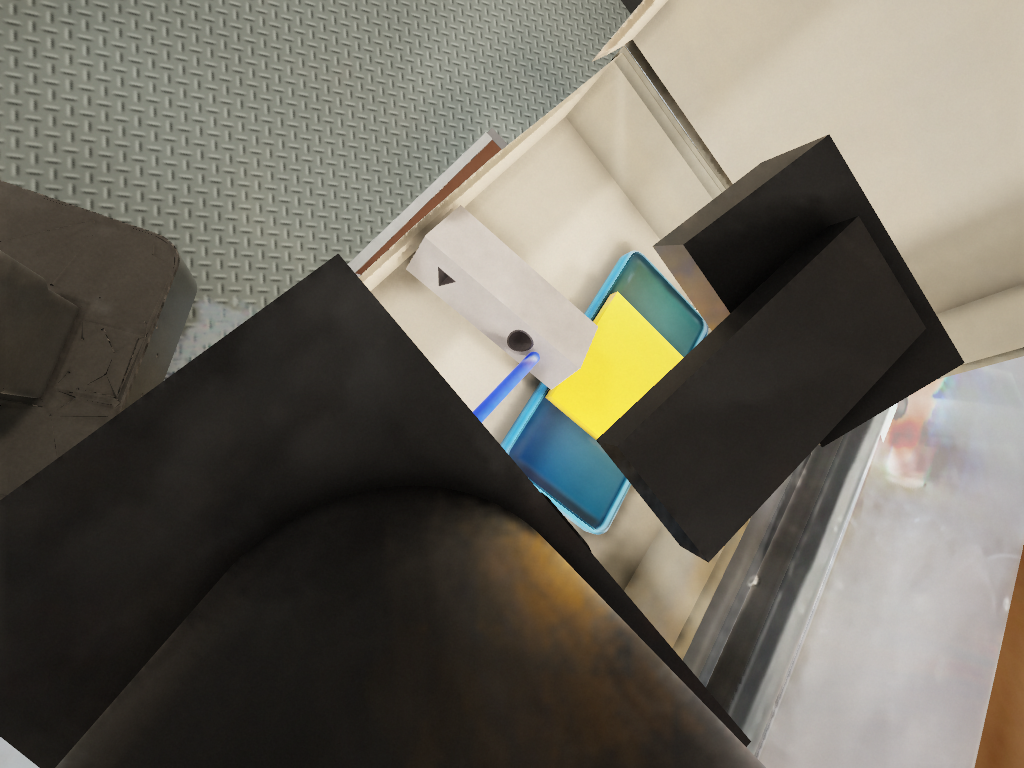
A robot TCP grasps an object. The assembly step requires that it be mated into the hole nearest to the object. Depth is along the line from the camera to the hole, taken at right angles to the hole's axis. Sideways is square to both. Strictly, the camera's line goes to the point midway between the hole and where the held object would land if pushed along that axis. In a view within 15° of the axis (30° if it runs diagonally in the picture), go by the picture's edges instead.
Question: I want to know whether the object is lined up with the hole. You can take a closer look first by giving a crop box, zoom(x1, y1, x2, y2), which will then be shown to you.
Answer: zoom(480, 300, 580, 400)
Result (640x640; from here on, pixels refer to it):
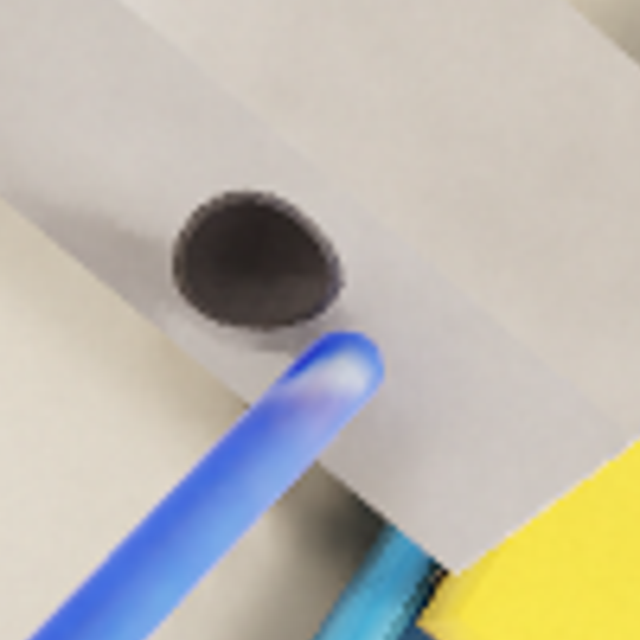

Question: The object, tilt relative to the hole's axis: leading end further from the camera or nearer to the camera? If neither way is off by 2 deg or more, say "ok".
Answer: Nearer

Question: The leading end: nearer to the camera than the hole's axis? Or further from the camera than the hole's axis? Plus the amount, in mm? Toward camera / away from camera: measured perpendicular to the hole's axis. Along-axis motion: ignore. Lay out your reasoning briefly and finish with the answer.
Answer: Leading end at (356,351), hole at (253,267)
Gap along the axis ≈ 0.5 mm
Pushed straight in, it lands at (358,347)
Its miss has a component of 17.1 px further from the camera
Scale that way ≈ 10.06 px/mm
Offset = 17.1 / 10.06 = 1.7 mm
=> Further, 1.7 mm

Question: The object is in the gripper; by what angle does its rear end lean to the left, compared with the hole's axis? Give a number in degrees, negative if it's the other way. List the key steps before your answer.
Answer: Leading end at (356,351)
20 mm back along its center line: (209,507)
If it were straight, that would be at (261,524)
The difference has a component of 53.0 px to the left
At about 14.41 px/mm, that's 53.0 / 14.41 = 3.7 mm
Its rear end leans asin(3.7 / 20) = 11° that way, so its leading end points to the right
=> 11
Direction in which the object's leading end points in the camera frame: [0.54, -0.58, 0.61]
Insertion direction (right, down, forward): [0.36, -0.64, 0.68]
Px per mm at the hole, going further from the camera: 10.1
